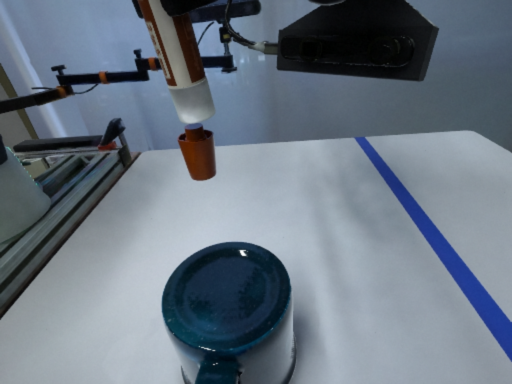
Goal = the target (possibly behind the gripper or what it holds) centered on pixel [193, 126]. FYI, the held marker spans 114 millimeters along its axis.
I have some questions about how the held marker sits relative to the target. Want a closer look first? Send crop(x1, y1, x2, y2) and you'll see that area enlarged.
crop(150, 30, 250, 130)
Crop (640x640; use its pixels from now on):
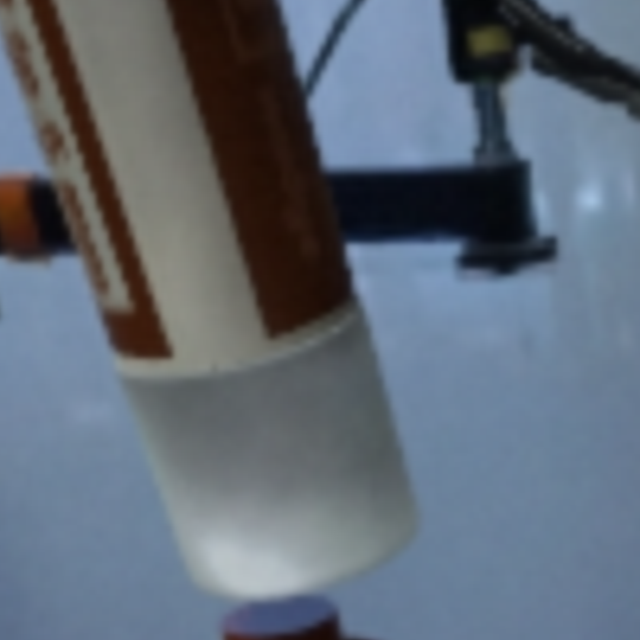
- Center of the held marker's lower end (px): (306, 548)
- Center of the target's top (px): (278, 615)
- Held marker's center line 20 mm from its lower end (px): (221, 275)
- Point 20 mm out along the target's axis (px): (222, 349)
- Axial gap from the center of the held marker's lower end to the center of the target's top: 5.7 mm
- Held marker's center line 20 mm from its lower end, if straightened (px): (250, 266)
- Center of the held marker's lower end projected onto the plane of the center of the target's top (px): (321, 621)
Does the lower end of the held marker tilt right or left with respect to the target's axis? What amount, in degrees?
6 degrees right
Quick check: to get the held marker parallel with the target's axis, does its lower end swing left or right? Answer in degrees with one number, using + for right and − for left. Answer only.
-6
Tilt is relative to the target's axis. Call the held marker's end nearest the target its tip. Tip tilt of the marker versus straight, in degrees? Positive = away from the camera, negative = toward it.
+4°
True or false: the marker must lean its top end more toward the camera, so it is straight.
False
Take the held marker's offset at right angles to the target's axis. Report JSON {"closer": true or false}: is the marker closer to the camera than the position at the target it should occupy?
{"closer": true}
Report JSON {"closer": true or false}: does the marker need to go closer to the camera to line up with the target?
{"closer": false}
